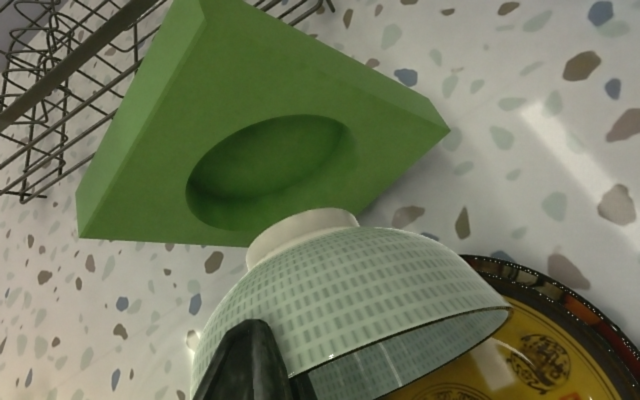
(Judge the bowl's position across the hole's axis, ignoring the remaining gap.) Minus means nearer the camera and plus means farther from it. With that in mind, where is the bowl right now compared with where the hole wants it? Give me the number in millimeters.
-3.4 mm
